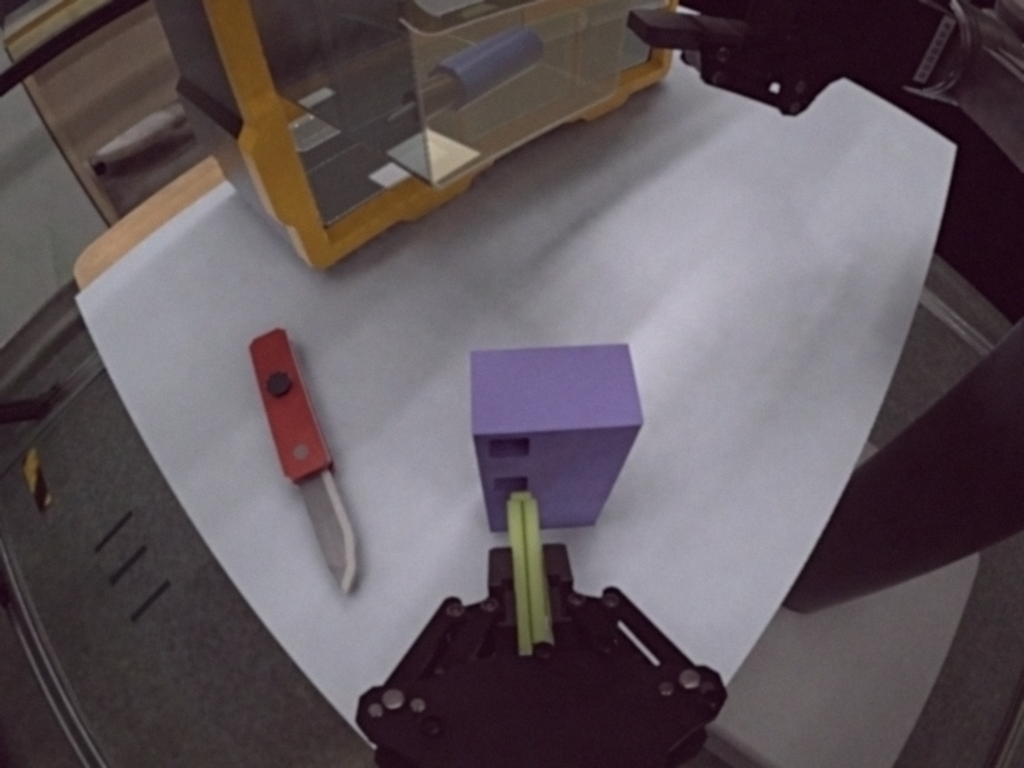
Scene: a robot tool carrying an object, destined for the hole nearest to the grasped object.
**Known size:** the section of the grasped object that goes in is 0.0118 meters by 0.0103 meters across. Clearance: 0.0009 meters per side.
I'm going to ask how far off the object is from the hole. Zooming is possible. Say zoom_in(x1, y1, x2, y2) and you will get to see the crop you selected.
zoom_in(400, 460, 560, 620)
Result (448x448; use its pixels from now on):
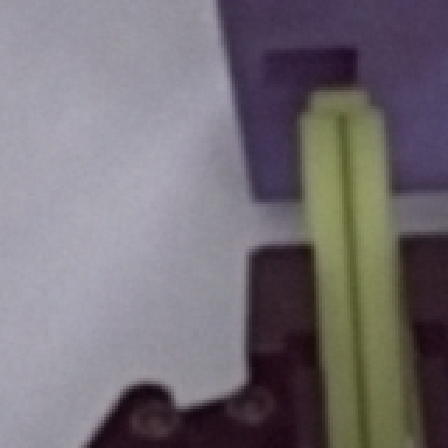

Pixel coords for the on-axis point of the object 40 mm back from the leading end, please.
[358, 410]

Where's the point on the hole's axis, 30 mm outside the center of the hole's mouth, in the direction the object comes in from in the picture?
[323, 303]

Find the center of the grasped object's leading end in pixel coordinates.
[337, 100]

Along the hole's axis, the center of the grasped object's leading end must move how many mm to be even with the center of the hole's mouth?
2.3 mm

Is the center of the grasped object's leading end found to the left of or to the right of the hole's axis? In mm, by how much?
right, 3.3 mm

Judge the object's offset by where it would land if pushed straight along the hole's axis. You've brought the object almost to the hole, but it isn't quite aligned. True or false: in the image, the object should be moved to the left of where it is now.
True

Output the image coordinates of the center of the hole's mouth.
[309, 67]

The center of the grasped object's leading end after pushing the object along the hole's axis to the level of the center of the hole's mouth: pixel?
[336, 83]

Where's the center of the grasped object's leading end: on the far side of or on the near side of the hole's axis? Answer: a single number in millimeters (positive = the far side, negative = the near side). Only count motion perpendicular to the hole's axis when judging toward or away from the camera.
+6.6

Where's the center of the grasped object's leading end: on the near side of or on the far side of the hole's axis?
far side

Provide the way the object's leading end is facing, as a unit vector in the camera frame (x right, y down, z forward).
[-0.06, -0.87, 0.50]

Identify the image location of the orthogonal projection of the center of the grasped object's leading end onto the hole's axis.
[310, 85]
